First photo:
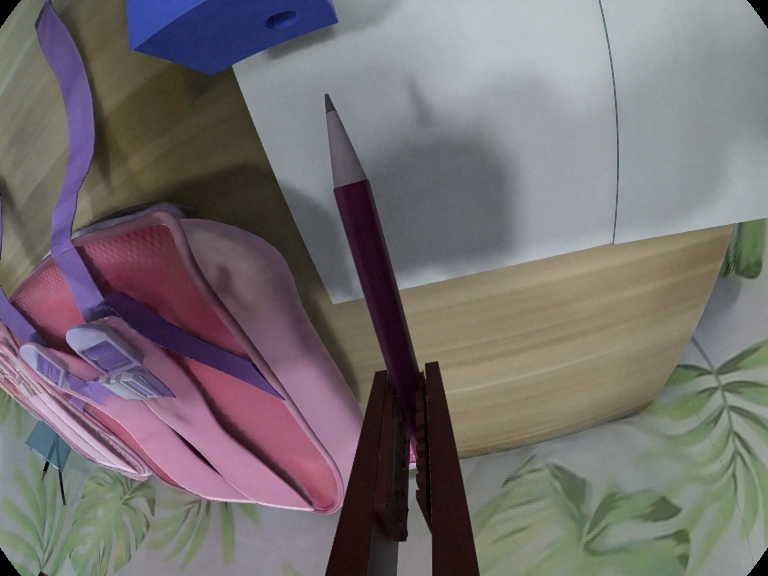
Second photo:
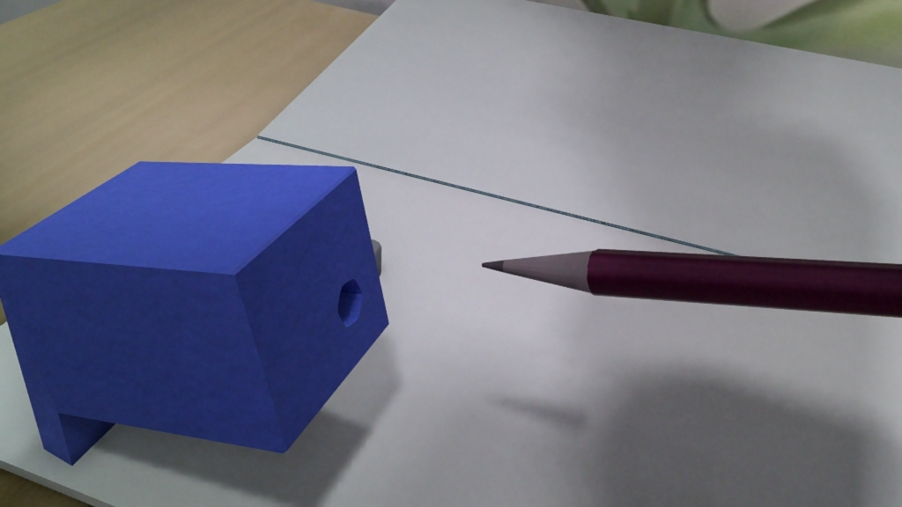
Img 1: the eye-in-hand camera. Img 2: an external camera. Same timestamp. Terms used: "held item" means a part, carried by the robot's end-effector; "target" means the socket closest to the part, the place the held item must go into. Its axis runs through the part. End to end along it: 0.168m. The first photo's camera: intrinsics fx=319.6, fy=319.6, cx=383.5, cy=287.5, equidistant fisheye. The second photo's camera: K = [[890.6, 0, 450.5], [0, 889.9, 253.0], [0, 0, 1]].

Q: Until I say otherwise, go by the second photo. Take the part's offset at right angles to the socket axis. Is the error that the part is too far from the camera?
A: Yes

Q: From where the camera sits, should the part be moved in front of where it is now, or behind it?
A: in front

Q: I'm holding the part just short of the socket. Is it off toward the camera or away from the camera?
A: It's off away from the camera.

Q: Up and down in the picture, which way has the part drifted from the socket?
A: Up

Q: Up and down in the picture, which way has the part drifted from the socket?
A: Up
